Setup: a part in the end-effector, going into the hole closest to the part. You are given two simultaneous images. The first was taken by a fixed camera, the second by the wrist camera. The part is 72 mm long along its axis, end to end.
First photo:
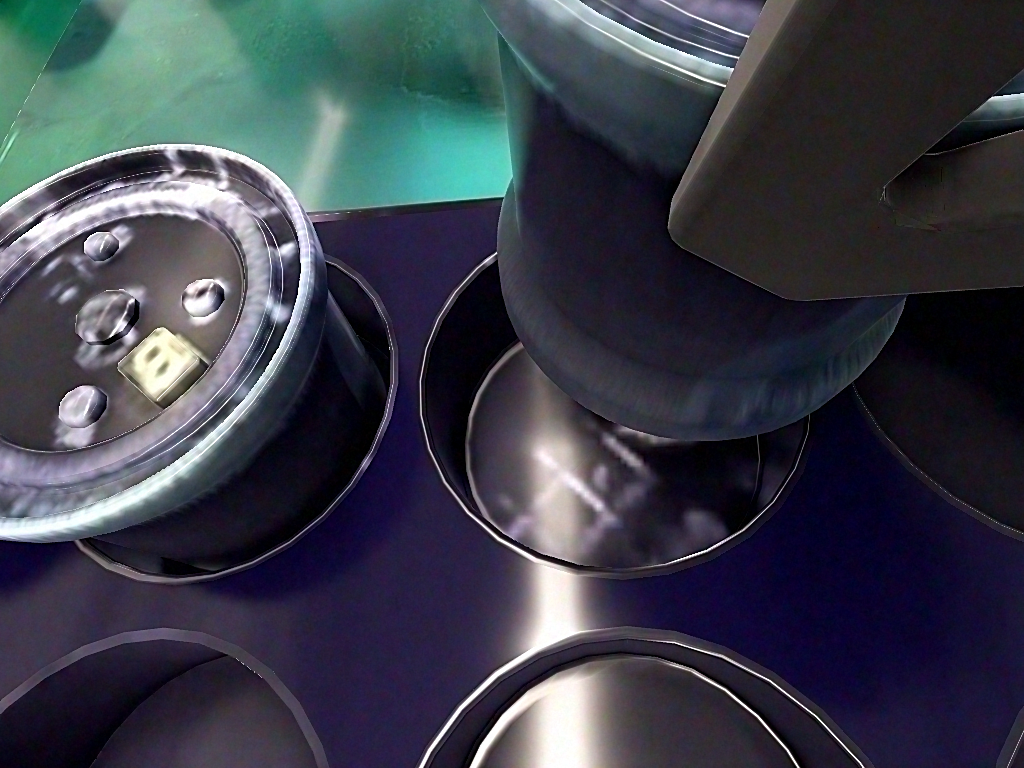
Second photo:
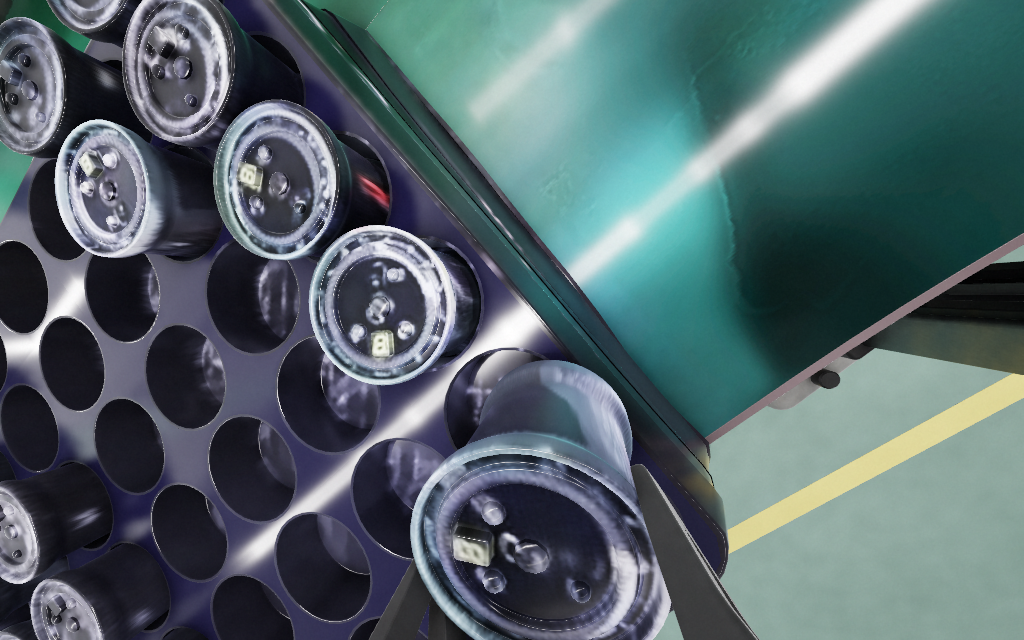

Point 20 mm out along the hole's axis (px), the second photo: [500, 433]
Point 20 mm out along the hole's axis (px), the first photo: [608, 315]
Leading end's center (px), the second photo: [553, 426]
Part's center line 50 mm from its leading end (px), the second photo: [540, 504]
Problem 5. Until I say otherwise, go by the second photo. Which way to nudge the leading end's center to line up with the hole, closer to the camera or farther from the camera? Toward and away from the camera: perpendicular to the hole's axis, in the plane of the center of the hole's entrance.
Farther
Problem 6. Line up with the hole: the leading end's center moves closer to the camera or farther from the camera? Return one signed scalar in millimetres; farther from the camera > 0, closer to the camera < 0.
8
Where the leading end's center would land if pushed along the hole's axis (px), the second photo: [554, 420]
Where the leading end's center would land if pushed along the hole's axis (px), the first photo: [680, 289]
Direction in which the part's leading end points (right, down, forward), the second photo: [0.22, -0.19, 0.96]
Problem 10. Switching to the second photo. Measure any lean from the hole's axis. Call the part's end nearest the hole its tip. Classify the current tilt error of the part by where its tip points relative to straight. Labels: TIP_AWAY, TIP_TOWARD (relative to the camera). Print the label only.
TIP_TOWARD
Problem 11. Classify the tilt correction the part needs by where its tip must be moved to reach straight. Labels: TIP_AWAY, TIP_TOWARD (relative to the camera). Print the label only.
TIP_AWAY
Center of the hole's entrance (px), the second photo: [509, 417]
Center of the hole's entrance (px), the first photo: [606, 372]
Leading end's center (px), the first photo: [684, 266]
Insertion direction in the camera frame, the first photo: [0.12, 0.45, 0.88]
